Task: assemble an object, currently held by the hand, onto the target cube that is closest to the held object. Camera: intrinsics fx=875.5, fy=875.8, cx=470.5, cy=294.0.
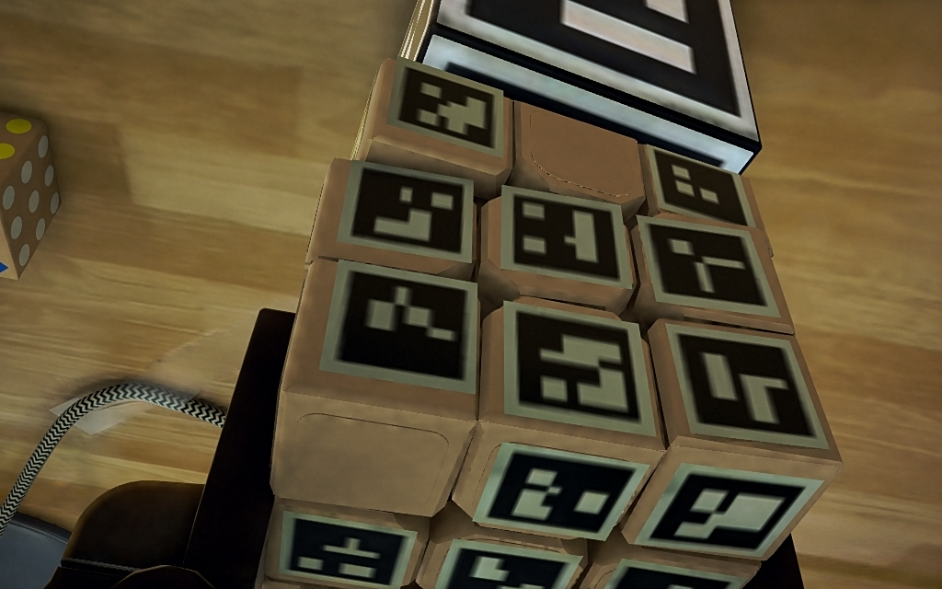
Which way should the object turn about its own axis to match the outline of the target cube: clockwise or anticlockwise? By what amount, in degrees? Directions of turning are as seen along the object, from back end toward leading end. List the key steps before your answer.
Across its leading end, its midline runs from (337,202) to (668,301)
Matched to the target cube, that would run from (338,199) to (666,304)
So it's rolled about 1° anticlockwise
Answer: Clockwise, 1°
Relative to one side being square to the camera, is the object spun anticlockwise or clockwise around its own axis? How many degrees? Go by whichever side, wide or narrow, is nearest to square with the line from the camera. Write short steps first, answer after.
Across its leading end, its midline runs from (337,202) to (668,301)
Square to the camera, that would run from (334,246) to (687,261)
So it's rolled about 19° clockwise
Answer: Clockwise, 19°
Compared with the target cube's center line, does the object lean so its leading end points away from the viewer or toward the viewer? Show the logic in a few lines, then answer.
Leading end at (509,254)
50 mm back along its center line: (497,529)
If it were straight, that would be at (485,541)
The difference has a component of 12.6 px toward the viewer
At about 3.79 px/mm, that's 12.6 / 3.79 = 3.3 mm
Its back end leans asin(3.3 / 50) = 4° that way, so its leading end points away from the viewer
Answer: Away
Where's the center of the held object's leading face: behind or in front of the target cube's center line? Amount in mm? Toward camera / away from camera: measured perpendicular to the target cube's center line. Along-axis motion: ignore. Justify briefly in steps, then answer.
Leading end at (509,254), target cube at (532,213)
Gap along the axis ≈ 14.2 mm
Pushed straight on, it lands at (514,195)
Its miss has a component of 16.4 px toward the viewer
Scale that way ≈ 4.29 px/mm
Offset = 16.4 / 4.29 = 3.8 mm
Answer: In front, 3.8 mm
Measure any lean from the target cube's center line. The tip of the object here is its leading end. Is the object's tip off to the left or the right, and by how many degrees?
The left, 2°
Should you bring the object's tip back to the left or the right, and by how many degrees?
The right, 2°
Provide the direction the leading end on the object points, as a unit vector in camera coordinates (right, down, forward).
[0.06, -0.70, 0.71]
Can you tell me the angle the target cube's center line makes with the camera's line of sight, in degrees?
43°
